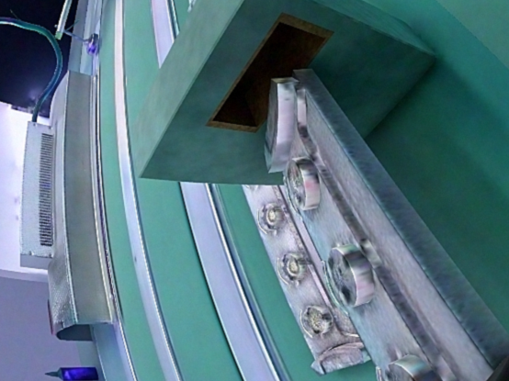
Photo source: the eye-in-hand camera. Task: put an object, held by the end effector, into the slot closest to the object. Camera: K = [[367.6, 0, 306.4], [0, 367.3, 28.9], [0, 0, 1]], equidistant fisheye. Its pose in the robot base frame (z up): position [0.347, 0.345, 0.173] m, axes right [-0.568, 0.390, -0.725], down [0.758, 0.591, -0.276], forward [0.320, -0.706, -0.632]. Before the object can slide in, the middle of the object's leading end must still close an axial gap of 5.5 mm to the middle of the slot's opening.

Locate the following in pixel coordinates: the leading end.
(285, 117)

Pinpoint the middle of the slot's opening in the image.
(266, 81)

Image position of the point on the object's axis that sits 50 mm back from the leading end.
(347, 233)

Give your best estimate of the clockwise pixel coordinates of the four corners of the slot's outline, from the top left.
(279, 21), (325, 38), (257, 127), (212, 120)

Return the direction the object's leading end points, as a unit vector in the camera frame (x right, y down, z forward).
[-0.35, -0.41, 0.84]

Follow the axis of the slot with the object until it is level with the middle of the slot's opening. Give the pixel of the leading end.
(280, 105)

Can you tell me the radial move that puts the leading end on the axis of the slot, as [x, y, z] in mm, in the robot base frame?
[-9.1, 0.0, 11.9]

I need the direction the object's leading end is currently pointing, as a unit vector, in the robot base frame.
[0.15, -0.97, -0.17]

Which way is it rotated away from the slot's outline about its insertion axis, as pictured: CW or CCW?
CCW

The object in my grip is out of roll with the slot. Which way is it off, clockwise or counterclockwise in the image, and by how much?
Counterclockwise, by 24.3°.

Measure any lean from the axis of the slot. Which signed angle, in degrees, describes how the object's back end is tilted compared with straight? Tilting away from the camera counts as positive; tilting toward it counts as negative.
-13.1°

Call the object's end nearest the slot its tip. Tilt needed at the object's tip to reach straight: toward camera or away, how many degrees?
Toward, 13.1°

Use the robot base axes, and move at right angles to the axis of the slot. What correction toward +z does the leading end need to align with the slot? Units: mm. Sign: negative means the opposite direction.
11.9

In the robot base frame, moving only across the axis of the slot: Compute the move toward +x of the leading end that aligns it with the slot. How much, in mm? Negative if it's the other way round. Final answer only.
-9.1

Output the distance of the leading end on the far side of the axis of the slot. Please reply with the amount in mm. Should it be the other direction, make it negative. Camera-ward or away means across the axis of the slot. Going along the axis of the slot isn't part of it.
15.0
